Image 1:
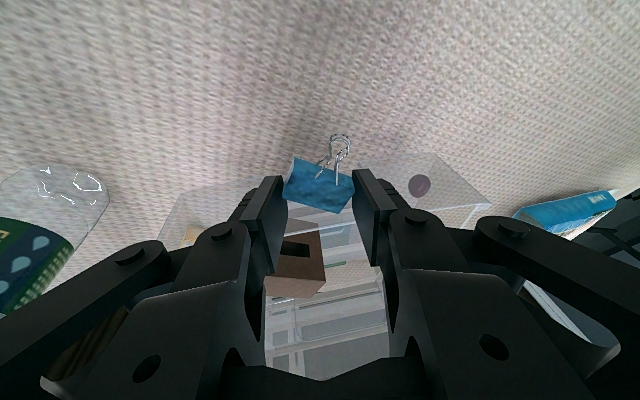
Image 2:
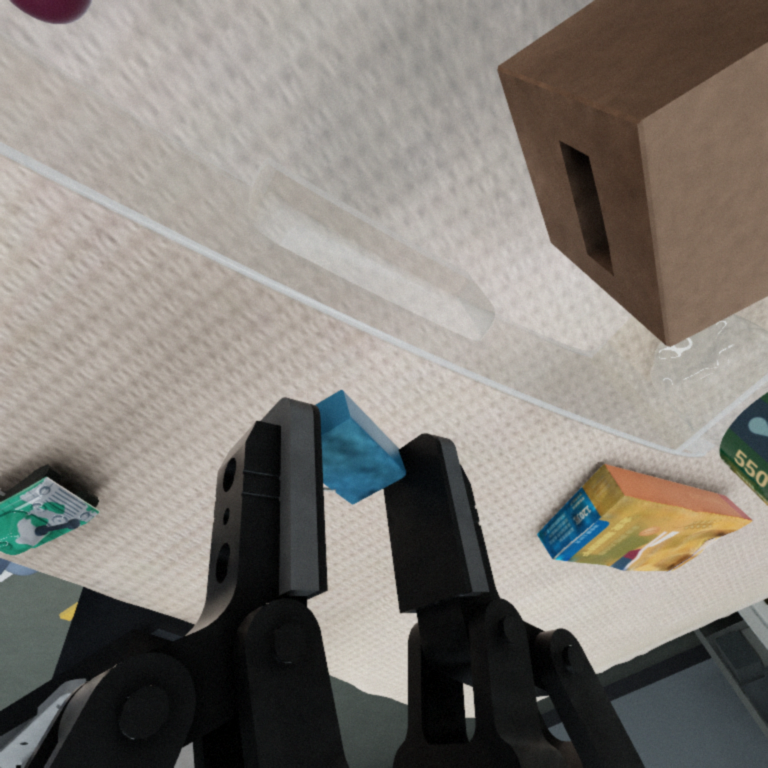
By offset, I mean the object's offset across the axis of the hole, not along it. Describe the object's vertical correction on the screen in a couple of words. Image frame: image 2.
Move it up
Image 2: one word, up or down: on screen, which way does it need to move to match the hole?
up
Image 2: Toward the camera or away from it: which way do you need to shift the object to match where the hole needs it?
Away
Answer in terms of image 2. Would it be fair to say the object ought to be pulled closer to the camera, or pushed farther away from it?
pushed
